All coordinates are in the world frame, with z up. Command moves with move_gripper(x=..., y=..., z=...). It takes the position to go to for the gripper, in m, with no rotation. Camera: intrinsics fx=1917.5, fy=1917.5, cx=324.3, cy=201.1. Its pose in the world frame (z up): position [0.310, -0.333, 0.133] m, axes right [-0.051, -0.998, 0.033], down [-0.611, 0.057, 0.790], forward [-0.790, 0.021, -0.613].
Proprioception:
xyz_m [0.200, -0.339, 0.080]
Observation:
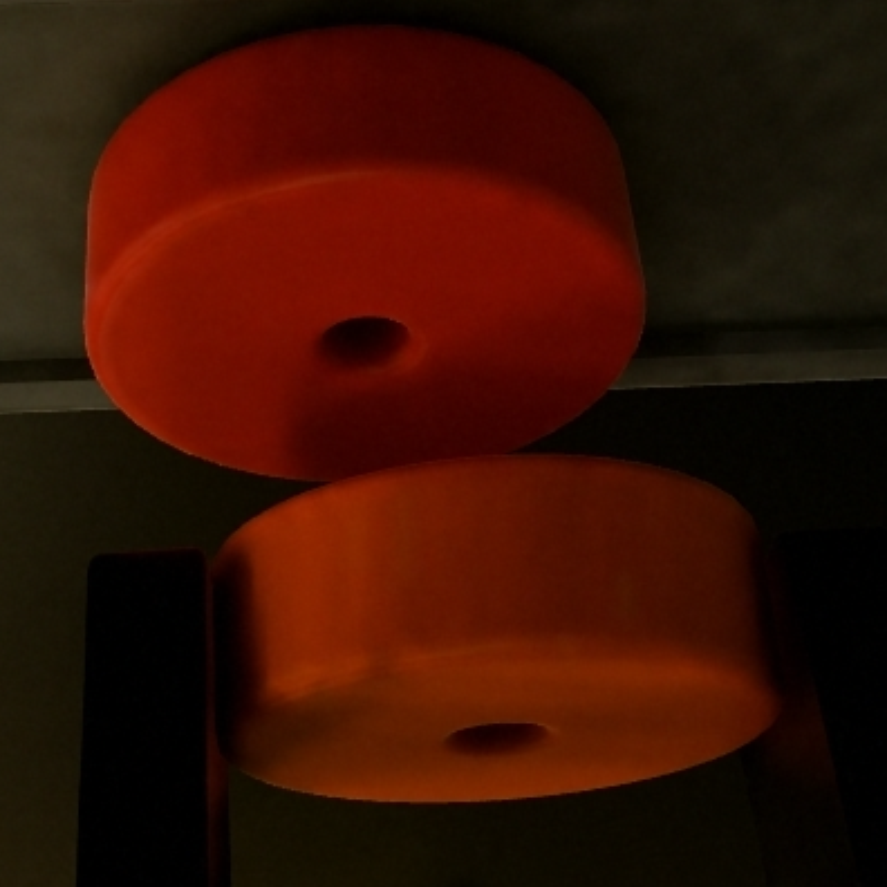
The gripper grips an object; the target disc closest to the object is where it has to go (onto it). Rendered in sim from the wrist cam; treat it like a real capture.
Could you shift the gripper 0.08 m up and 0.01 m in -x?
move_gripper(x=0.190, y=-0.339, z=0.160)
